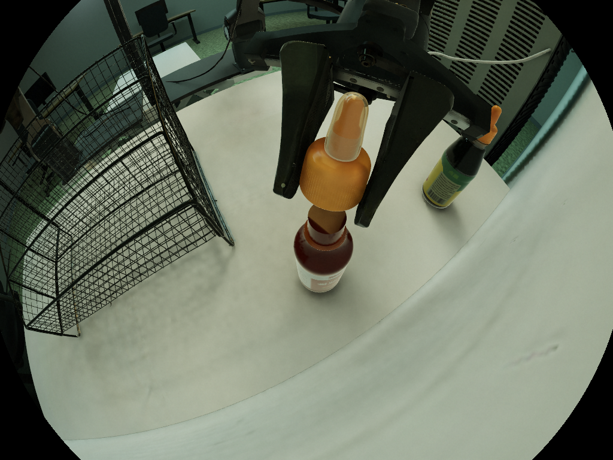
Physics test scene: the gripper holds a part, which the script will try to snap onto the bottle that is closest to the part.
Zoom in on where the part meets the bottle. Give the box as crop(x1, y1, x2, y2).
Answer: crop(190, 50, 430, 290)
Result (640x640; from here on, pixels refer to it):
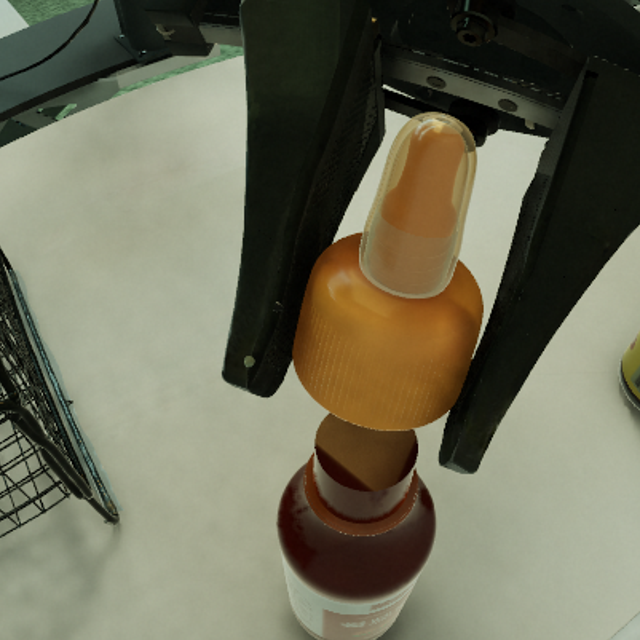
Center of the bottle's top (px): (367, 444)
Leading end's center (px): (378, 362)
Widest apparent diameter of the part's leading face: 172 px
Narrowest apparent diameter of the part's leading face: 123 px
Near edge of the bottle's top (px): (359, 491)
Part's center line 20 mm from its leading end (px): (401, 281)
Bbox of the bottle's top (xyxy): [314, 400, 418, 491]
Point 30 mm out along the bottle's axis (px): (377, 369)
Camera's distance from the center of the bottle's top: 14.0 cm
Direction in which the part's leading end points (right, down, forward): [-0.11, 0.52, 0.85]
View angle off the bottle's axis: 29°
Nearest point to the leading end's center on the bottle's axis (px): (378, 362)
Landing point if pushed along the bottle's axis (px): (366, 444)
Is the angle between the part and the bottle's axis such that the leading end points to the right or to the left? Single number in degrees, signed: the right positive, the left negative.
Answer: -6
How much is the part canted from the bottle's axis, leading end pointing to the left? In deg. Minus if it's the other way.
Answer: 6
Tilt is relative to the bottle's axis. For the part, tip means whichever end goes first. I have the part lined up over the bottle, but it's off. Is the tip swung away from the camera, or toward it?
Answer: Toward the camera.
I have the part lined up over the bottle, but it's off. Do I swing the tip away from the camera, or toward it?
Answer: Away from the camera.
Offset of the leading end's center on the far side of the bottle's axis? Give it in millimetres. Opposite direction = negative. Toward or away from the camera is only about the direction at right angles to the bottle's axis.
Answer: -0.1
